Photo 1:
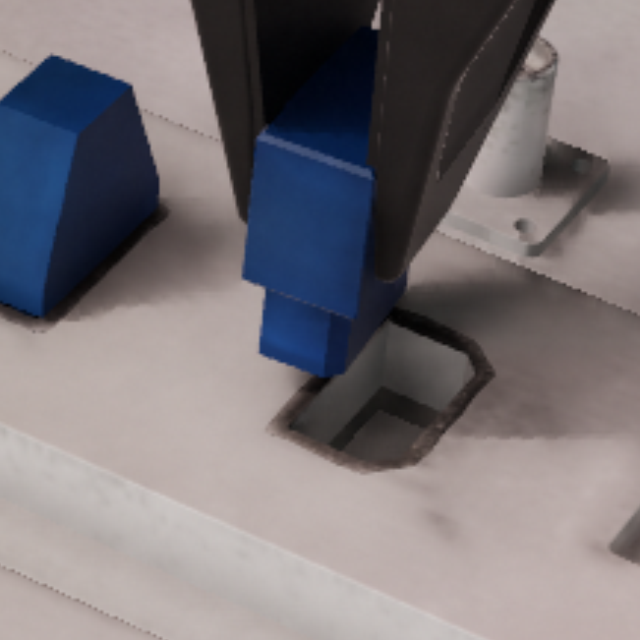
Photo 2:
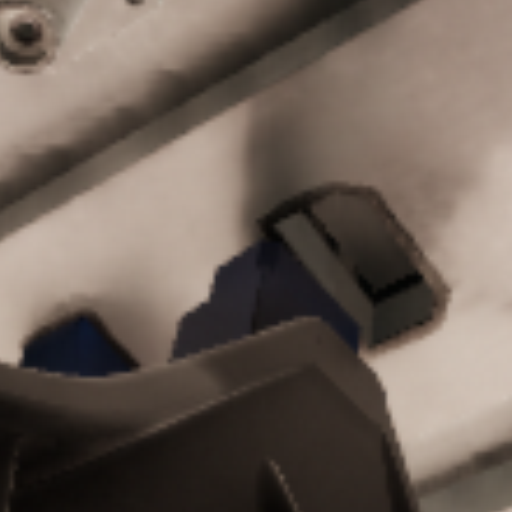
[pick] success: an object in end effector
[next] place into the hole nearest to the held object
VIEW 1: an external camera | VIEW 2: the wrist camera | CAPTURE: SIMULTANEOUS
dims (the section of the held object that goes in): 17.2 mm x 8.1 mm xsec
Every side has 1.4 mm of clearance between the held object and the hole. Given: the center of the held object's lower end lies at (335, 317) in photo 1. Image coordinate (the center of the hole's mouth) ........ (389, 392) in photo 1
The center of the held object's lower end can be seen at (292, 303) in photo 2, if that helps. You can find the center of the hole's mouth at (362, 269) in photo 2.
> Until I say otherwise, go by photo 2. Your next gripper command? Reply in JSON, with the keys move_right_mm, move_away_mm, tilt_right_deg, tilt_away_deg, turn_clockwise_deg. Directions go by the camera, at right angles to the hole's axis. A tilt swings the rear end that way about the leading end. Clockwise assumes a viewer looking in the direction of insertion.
{"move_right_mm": 7.2, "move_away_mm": -3.0, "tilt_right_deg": 0, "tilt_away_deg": 0, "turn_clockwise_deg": 5}
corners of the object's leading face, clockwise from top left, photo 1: (334, 253), (412, 281), (337, 383), (257, 353)
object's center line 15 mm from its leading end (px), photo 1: (351, 190)
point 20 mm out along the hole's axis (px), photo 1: (412, 223)
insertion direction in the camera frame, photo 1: [-0.13, 0.79, 0.60]
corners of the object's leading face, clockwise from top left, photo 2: (215, 268), (271, 232), (369, 336), (312, 368)
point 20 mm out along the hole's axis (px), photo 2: (352, 380)
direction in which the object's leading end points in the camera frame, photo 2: [0.11, -0.48, 0.87]
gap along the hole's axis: 4.0 mm
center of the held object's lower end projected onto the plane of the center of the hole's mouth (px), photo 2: (296, 282)
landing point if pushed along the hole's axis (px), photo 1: (331, 349)
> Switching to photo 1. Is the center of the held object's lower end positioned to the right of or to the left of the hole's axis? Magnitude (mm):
5.9 mm left
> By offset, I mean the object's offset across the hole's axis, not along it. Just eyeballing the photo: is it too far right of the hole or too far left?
It's too far left.
